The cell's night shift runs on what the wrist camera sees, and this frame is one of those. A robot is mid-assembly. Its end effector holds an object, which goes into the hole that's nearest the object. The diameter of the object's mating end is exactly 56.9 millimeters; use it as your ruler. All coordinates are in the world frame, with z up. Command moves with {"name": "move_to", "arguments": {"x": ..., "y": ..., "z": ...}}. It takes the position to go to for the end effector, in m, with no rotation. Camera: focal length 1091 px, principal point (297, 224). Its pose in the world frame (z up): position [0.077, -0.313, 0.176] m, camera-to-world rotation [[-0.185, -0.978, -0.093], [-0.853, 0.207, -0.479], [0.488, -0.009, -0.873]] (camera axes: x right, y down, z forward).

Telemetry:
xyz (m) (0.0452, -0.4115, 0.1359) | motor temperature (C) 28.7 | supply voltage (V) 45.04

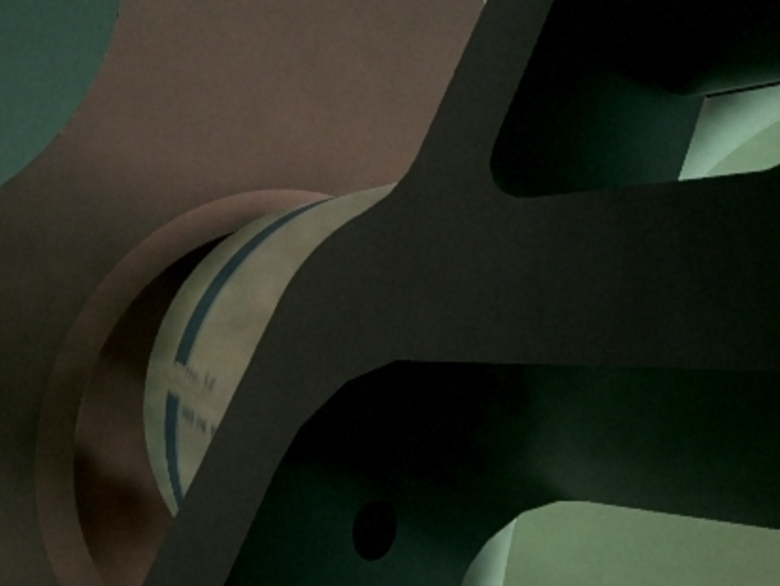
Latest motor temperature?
28.7 C
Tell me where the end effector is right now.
(0.0452, -0.4115, 0.1359)
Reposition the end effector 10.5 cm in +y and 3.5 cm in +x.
{"name": "move_to", "arguments": {"x": 0.0802, "y": -0.3065, "z": 0.1359}}
